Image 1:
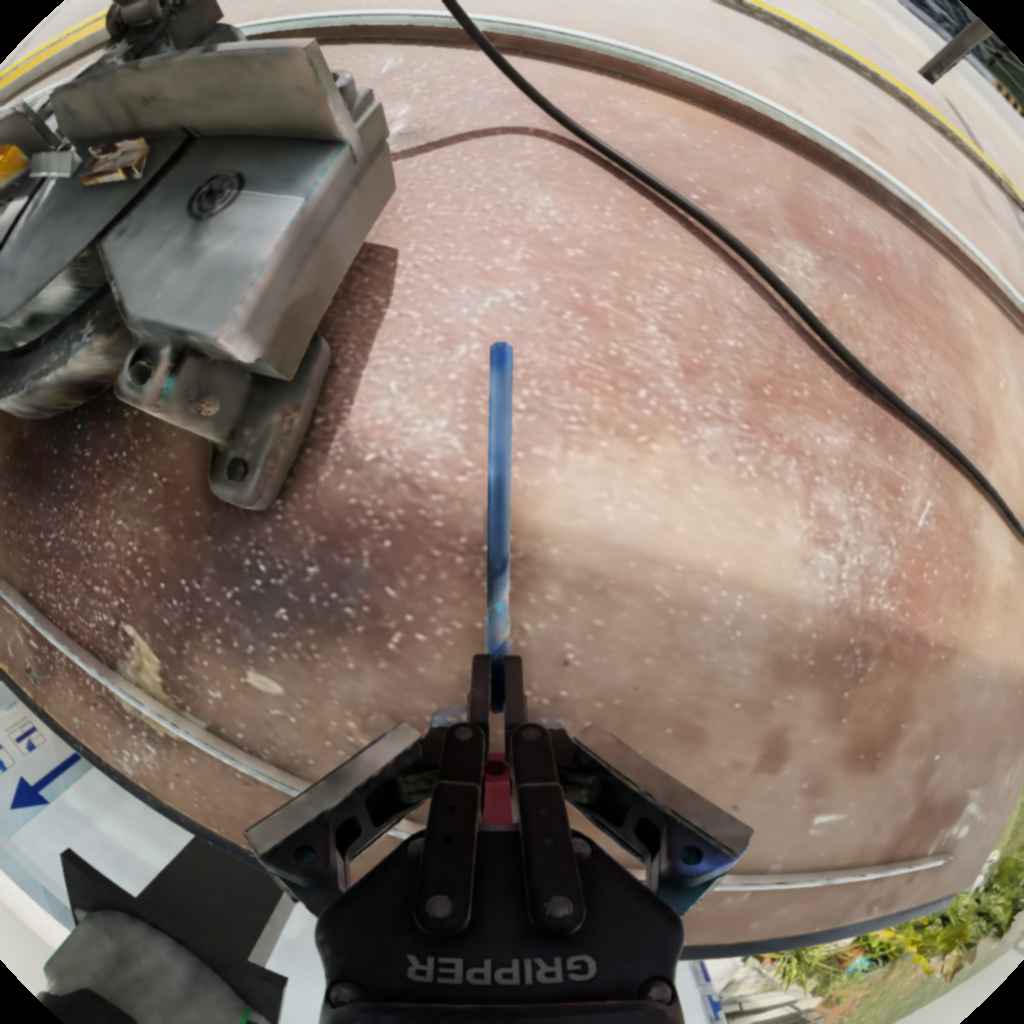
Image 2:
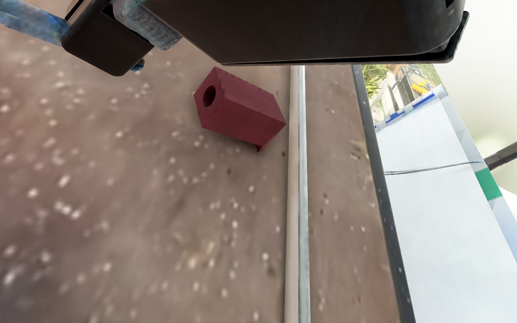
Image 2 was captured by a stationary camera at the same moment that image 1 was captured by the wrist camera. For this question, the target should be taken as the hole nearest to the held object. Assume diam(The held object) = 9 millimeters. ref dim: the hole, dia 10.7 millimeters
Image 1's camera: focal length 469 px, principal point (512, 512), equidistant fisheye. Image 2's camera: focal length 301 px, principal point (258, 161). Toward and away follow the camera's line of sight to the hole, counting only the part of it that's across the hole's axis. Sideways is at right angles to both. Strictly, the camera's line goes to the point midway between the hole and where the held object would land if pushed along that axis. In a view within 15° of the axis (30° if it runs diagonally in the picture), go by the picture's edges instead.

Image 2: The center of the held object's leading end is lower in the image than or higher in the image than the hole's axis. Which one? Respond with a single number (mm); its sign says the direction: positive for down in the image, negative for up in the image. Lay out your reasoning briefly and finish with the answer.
Leading end at (142, 64), hole at (209, 96)
Gap along the axis ≈ 32.8 mm
Pushed straight in, it lands at (211, 92)
Its miss has a component of 4.0 px up in the image
Scale that way ≈ 2.16 px/mm
Offset = 4.0 / 2.16 = 1.9 mm
So: -1.9
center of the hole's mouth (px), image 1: (494, 768)
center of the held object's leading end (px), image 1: (497, 711)
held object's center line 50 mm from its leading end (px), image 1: (498, 595)
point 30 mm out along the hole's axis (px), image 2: (147, 71)
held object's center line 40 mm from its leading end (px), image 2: (13, 14)
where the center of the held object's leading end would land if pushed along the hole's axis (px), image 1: (496, 770)
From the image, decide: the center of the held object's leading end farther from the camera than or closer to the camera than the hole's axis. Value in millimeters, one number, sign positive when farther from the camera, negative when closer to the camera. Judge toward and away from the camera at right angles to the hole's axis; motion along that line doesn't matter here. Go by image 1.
-1.9
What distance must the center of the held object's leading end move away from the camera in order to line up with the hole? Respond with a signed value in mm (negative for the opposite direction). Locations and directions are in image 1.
1.9
